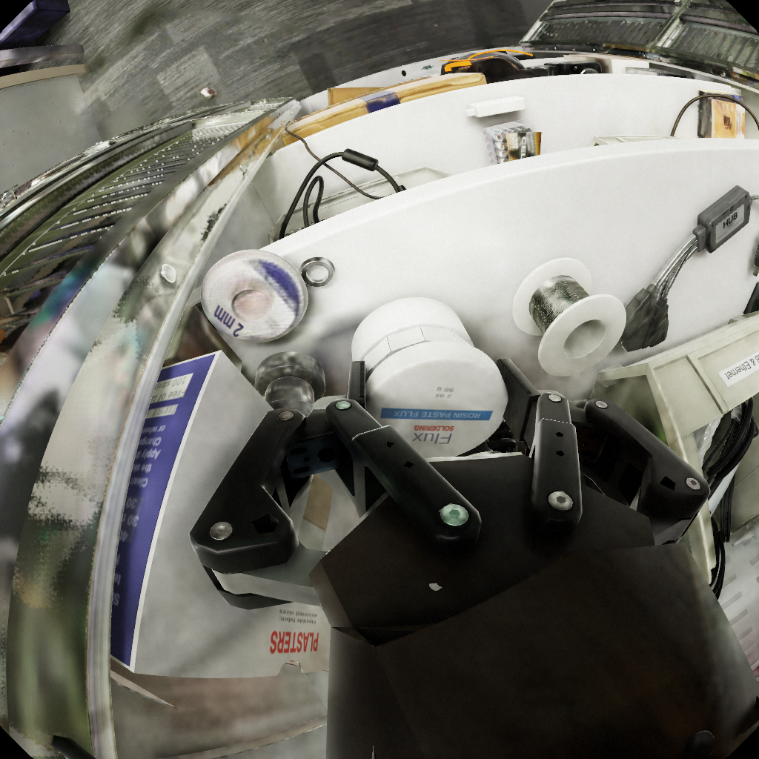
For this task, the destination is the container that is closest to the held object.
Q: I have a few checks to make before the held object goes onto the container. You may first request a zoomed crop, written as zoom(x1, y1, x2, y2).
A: zoom(320, 240, 550, 470)
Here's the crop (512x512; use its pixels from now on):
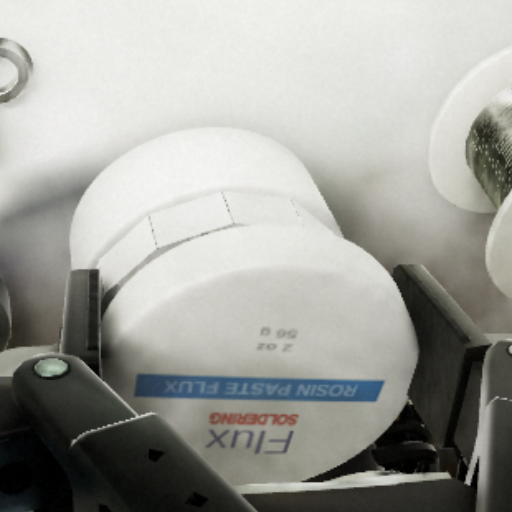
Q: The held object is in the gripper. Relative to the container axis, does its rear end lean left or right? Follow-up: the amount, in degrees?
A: 4° left
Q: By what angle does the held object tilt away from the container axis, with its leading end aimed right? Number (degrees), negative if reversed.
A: 4
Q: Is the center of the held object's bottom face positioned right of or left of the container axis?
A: right
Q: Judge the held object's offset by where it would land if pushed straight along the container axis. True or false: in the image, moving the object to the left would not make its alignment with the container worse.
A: True
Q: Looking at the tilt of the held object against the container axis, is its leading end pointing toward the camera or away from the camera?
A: away
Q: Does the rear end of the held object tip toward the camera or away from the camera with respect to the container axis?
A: toward
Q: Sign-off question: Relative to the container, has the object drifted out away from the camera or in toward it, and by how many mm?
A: In toward the camera, 1 mm
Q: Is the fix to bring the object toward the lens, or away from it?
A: Away from the lens, 1 mm.
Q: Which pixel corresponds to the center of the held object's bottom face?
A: [252, 350]
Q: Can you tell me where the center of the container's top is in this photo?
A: [225, 325]
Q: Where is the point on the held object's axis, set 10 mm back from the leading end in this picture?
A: [259, 386]
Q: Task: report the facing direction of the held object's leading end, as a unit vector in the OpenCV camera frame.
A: [-0.04, -0.65, 0.76]
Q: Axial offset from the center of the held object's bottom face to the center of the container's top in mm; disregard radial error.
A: 10 mm
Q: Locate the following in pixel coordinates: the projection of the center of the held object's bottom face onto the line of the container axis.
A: [236, 359]
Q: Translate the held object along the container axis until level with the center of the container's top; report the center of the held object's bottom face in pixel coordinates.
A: [240, 315]
